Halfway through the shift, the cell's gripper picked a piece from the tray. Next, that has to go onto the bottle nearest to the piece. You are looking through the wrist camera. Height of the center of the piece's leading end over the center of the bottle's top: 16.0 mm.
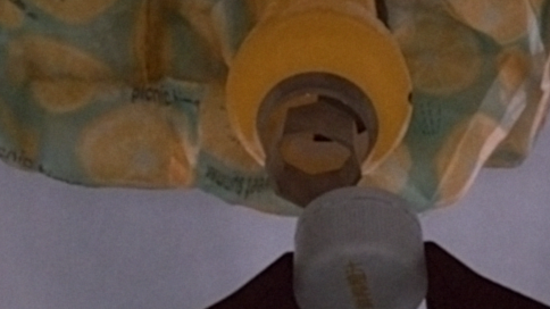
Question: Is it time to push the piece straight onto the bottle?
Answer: Not yet. Tilt the piece's rear end 7 degrees nearer to the camera, pivoting on its leading end. Move the piece 11.8 mm to the left and 7.4 mm nearer to the camera. Then push it straight on.

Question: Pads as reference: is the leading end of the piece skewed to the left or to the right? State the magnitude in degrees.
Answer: 1 degree left

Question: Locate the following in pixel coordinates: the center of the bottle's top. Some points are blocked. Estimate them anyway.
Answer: [313, 171]

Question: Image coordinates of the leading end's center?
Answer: [358, 232]

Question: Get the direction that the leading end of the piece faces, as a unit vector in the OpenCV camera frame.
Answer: [-0.06, -0.62, 0.78]

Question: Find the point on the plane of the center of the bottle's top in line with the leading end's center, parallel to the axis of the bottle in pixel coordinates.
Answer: [357, 195]
